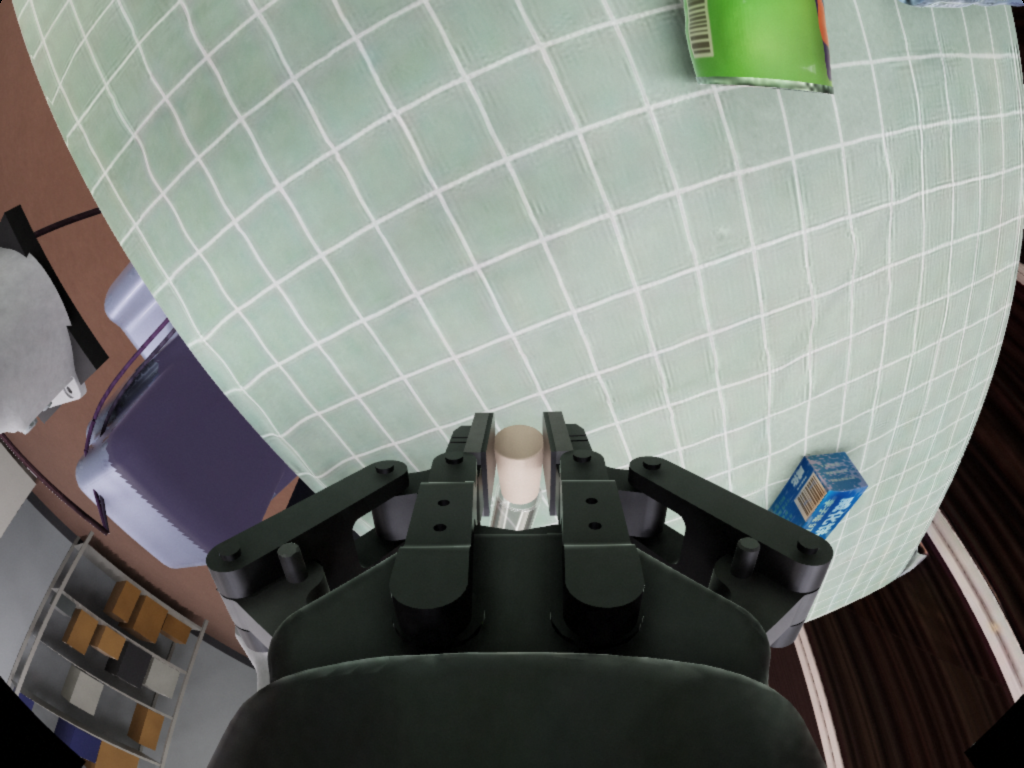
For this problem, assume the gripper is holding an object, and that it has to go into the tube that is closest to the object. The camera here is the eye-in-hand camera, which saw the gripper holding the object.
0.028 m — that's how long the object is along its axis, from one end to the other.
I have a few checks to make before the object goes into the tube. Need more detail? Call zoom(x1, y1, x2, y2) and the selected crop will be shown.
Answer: zoom(450, 420, 570, 540)
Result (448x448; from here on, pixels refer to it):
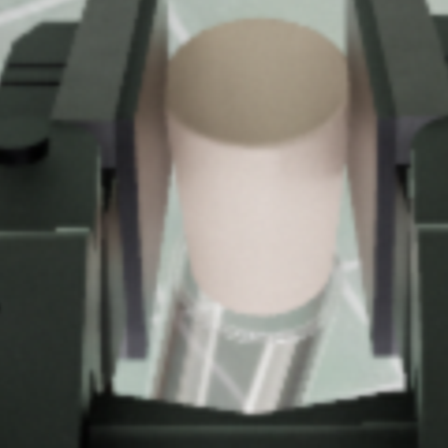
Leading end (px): (261, 263)
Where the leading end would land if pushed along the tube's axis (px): (257, 279)
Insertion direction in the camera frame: [-0.15, 0.79, 0.60]
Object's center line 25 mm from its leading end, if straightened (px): (302, 104)
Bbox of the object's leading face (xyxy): [190, 210, 333, 318]
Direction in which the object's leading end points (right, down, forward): [0.03, 0.81, 0.59]
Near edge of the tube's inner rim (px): (243, 327)
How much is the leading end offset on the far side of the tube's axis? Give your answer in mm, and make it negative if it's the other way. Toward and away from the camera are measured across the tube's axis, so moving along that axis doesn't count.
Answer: -1.6
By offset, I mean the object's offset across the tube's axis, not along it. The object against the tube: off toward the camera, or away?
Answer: toward the camera
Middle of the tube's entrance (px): (258, 268)
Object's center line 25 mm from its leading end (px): (257, 99)
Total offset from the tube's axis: 1.6 mm
